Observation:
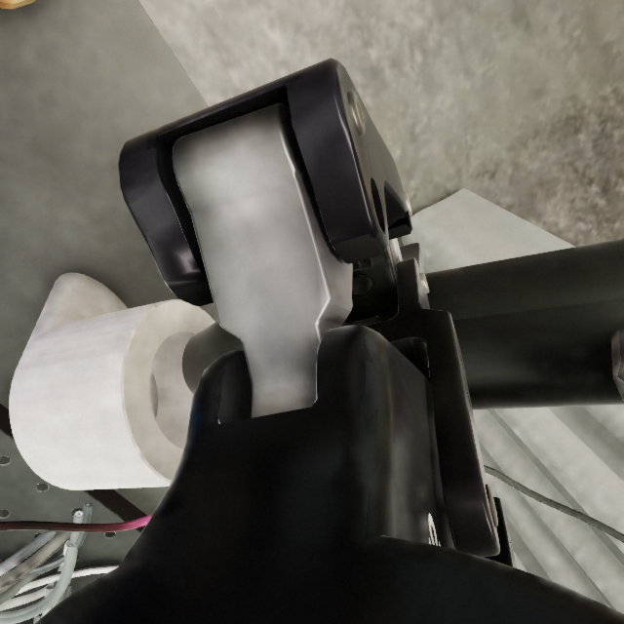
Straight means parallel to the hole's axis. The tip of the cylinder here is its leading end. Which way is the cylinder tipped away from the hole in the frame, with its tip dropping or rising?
rising
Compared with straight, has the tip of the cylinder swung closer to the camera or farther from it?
farther
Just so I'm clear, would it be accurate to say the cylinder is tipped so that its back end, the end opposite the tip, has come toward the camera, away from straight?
Yes
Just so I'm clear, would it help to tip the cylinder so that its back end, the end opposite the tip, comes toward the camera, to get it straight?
No
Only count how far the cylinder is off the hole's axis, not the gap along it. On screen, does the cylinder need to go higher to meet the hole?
No
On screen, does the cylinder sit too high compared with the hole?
Yes
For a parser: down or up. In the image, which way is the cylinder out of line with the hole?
up
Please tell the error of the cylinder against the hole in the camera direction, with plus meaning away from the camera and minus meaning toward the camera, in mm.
+7.3 mm
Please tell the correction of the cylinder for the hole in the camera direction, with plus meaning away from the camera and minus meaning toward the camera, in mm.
-7.3 mm
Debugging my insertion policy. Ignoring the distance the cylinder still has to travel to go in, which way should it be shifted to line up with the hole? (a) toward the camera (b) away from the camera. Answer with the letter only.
a
